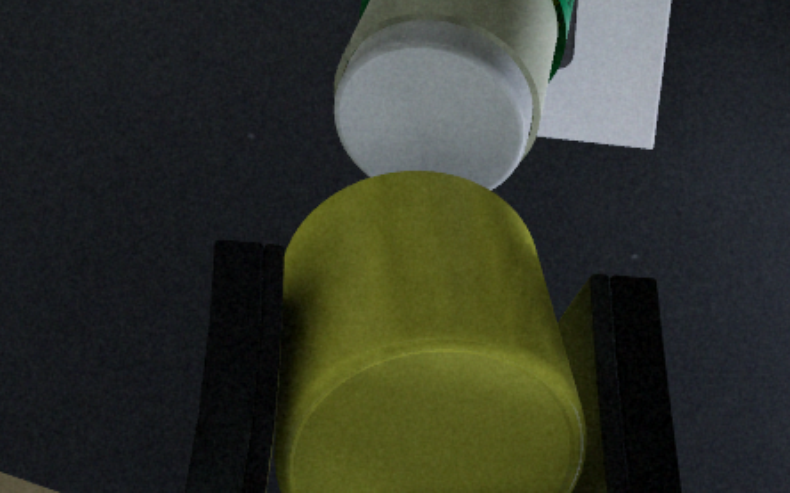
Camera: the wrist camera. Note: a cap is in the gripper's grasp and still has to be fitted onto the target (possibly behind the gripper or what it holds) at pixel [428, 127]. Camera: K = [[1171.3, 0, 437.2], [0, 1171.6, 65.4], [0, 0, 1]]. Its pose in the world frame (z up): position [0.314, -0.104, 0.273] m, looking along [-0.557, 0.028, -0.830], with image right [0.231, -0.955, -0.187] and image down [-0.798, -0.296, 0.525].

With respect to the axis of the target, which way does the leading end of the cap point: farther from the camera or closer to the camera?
farther
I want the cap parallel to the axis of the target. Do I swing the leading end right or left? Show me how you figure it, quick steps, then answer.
Leading end at (410, 281)
20 mm back along its center line: (425, 398)
If it were straight, that would be at (369, 413)
The difference has a component of 47.6 px right
At about 9.79 px/mm, that's 47.6 / 9.79 = 4.9 mm
Its tail end leans asin(4.9 / 20) = 14° that way, so its leading end points left
Answer: right
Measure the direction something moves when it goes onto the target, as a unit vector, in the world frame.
[0.00, 0.00, -1.00]
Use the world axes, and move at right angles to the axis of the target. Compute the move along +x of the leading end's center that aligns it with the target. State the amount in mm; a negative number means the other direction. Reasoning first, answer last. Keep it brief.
Move right ≈ -3.7 mm, along [-0.01, -1.00, 0.00]
Move farther from the camera ≈ -9.2 mm, along [-1.00, 0.01, 0.00]
x: -3.7 × -0.01 + -9.2 × -1.0 = 9.2 mm
Answer: 9.2
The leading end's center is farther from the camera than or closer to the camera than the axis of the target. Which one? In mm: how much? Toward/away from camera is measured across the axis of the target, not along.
farther, 9.2 mm
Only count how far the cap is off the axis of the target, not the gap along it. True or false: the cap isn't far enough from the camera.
False
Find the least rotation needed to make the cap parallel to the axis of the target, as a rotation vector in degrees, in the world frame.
[-14, -10, 0]
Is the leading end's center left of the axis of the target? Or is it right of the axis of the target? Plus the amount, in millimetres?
right, 3.7 mm
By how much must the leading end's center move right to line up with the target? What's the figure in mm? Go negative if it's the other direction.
-3.7
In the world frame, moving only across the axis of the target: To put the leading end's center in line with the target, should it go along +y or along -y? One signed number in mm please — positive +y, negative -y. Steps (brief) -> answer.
Move right ≈ -3.7 mm, along [-0.01, -1.00, 0.00]
Move farther from the camera ≈ -9.2 mm, along [-1.00, 0.01, 0.00]
y: -3.7 × -1.0 + -9.2 × 0.01 = 3.6 mm
Answer: 3.6
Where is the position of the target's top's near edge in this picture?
(453, 46)
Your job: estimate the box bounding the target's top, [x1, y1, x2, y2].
[332, 41, 527, 205]
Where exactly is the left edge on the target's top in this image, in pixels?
(333, 96)
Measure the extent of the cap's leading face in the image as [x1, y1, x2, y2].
[279, 169, 537, 383]
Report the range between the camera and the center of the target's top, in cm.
14.7 cm
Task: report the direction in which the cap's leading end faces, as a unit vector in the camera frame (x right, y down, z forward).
[-0.10, -0.43, 0.90]
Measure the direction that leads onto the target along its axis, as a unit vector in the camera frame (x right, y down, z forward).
[0.19, -0.53, 0.83]
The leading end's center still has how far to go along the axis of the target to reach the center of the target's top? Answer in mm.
17.3 mm
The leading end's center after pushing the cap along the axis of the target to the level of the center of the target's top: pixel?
(438, 190)
